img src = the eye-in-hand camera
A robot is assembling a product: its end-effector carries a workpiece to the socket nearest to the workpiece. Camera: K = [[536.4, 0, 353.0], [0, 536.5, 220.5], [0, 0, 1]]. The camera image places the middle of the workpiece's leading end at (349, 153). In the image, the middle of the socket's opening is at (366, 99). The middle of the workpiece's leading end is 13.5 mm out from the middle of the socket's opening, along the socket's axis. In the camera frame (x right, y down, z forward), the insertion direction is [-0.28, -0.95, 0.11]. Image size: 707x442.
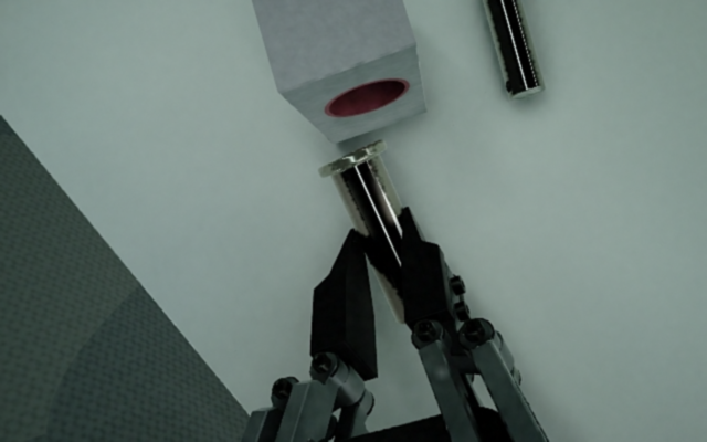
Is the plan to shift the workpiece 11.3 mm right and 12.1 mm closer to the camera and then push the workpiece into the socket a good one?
Not yet. Swing the workpiece's rear end 7° left and 14° closer to the camera, pivoting on its leading end. Then make that move, and slide it straight in.
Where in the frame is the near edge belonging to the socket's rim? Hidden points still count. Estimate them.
(364, 85)
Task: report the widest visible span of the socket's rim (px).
80
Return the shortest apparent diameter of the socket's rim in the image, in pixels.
25
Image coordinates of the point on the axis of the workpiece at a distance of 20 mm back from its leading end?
(372, 203)
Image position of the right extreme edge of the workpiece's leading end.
(383, 138)
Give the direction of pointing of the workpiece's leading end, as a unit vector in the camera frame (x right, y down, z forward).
[-0.41, -0.90, -0.12]
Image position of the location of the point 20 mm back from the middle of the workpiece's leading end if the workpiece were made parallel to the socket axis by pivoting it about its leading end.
(365, 205)
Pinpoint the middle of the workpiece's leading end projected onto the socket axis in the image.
(378, 135)
